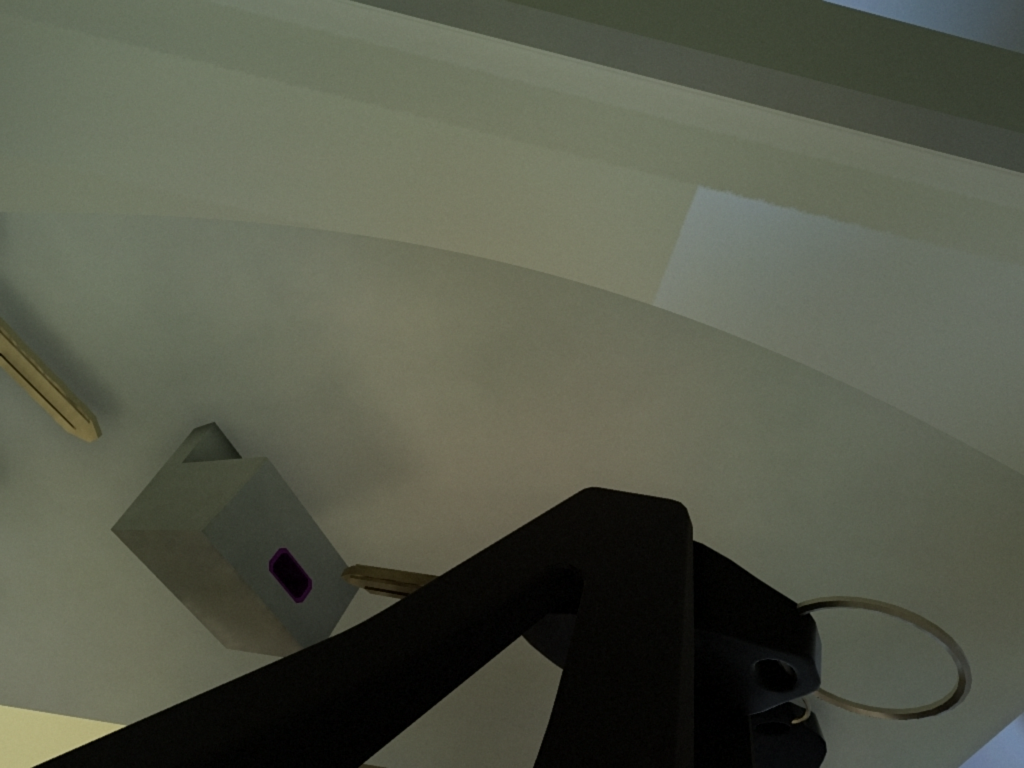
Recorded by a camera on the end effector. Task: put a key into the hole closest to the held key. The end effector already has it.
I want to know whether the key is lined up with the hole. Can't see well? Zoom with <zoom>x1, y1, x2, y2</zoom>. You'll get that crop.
<zoom>210, 490, 440, 720</zoom>
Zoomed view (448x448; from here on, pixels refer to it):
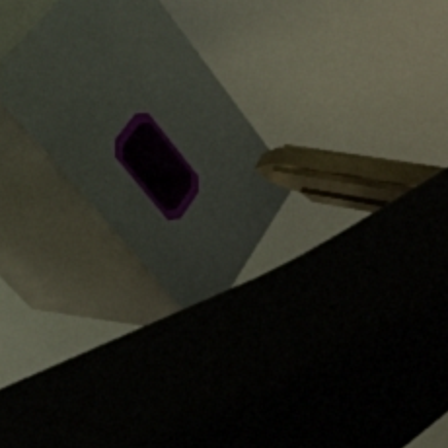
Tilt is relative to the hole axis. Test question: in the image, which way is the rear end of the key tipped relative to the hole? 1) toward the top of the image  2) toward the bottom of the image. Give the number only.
2
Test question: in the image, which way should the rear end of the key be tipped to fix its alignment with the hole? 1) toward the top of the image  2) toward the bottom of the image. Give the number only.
1
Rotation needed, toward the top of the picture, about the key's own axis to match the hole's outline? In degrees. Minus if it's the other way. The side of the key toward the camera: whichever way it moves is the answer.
13
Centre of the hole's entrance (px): (158, 166)
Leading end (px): (266, 168)
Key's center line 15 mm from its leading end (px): (389, 188)
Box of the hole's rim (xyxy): [123, 123, 191, 209]
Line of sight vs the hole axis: 42 degrees
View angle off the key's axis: 45 degrees
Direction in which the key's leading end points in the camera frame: [-0.85, 0.05, 0.52]
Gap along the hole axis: 14.4 mm
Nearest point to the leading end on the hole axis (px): (265, 172)
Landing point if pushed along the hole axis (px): (159, 162)
